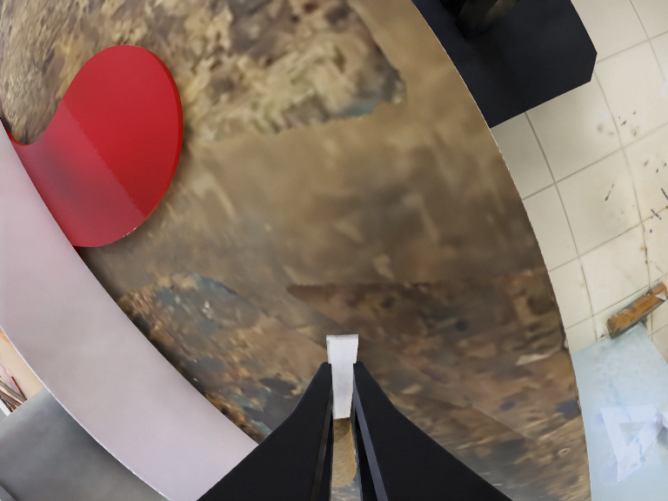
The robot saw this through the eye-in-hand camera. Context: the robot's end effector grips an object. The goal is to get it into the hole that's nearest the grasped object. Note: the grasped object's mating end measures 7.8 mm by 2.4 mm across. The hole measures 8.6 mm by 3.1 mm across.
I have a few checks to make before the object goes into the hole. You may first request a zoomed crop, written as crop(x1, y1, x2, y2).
crop(290, 370, 390, 470)
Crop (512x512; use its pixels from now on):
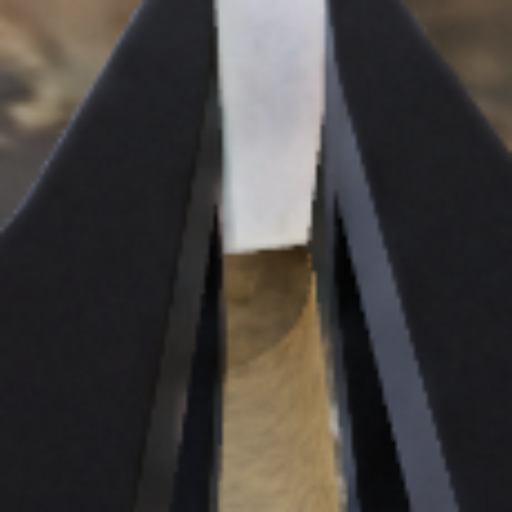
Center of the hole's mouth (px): [194, 283]
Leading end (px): [265, 241]
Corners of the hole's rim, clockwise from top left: [142, 260], [257, 273], [248, 306], [131, 292]
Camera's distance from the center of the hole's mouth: 13.1 cm
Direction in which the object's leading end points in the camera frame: [0.01, 0.92, 0.40]

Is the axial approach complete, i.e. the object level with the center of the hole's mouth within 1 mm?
No
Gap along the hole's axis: 3.9 mm
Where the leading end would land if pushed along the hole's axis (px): [270, 273]
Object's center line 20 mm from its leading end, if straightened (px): [238, 46]
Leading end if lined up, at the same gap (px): [188, 251]

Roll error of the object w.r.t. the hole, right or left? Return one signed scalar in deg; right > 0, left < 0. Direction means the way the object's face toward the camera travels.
11.3

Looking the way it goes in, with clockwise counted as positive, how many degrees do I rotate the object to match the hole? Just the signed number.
+11.3

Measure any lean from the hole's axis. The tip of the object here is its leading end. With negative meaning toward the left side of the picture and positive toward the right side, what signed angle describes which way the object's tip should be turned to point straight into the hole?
+4.9°

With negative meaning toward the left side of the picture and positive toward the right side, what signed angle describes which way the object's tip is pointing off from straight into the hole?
-4.9°
